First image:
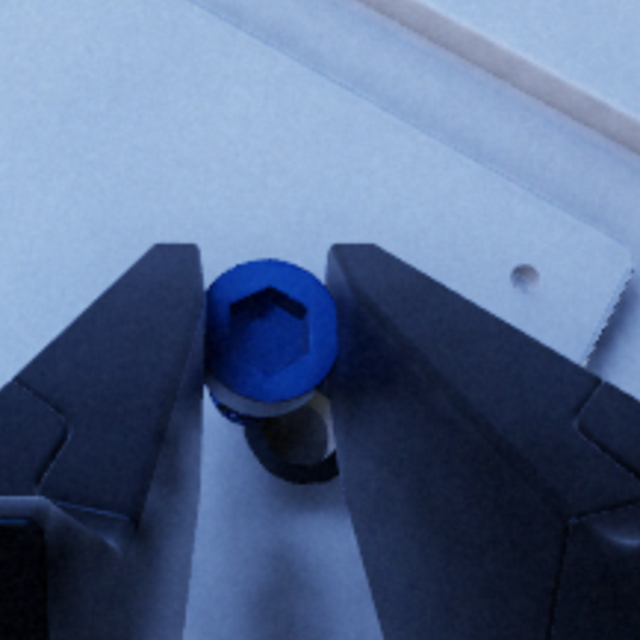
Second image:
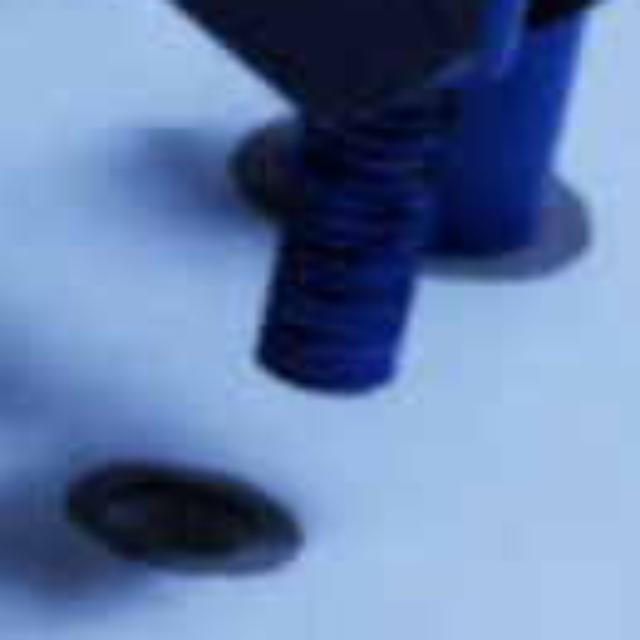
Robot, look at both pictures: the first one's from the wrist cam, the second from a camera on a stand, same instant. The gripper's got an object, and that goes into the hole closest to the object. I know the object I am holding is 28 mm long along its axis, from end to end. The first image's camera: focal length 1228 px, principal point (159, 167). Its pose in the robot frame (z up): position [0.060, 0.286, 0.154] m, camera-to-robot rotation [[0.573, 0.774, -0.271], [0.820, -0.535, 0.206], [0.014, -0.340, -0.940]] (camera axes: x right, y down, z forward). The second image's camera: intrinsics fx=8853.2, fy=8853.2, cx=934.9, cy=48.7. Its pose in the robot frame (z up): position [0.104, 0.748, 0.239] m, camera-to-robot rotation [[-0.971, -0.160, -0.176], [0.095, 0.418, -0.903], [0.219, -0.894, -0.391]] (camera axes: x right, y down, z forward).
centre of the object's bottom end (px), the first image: (245, 386)
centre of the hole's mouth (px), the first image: (302, 425)
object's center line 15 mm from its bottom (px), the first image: (256, 359)
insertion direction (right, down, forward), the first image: [-0.01, 0.34, 0.94]
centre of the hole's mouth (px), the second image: (184, 518)
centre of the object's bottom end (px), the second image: (323, 365)
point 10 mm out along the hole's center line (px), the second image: (218, 359)
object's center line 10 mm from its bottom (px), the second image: (360, 206)
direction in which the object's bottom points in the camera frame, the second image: [-0.23, 0.89, 0.39]
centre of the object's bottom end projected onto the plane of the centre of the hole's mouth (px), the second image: (294, 501)
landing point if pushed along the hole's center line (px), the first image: (239, 399)
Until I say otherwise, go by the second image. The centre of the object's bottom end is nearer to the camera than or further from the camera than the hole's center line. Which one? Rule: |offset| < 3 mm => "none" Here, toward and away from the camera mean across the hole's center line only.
further
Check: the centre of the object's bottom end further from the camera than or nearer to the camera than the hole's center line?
further
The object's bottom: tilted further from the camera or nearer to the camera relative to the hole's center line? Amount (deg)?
0 degrees
